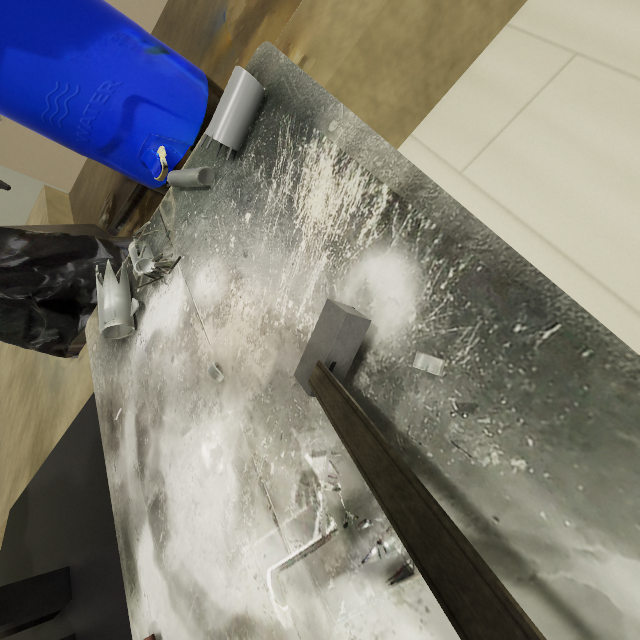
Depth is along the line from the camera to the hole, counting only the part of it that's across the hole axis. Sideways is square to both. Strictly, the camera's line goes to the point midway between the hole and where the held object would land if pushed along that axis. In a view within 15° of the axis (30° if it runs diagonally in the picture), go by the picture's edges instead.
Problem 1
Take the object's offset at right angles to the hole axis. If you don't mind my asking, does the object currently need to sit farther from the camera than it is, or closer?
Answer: farther
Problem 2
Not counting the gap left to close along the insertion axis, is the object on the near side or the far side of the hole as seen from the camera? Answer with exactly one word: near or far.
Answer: near
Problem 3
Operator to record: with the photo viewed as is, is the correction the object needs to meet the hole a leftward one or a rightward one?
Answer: Rightward
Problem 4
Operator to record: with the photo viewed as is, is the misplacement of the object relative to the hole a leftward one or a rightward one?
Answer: Leftward
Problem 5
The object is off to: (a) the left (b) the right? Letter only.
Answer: a
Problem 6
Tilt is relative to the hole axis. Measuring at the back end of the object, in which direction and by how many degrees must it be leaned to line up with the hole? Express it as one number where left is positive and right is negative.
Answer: -3°
